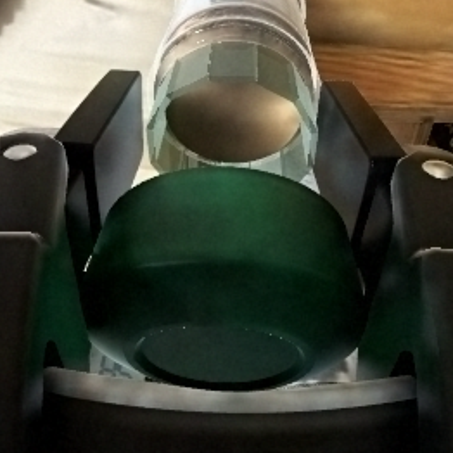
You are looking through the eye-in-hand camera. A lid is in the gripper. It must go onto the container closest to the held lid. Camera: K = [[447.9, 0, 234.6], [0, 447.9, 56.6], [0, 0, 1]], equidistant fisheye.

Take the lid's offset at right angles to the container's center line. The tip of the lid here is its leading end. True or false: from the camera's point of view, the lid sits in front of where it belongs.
False
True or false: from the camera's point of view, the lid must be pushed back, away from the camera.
False
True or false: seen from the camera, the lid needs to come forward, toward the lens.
True
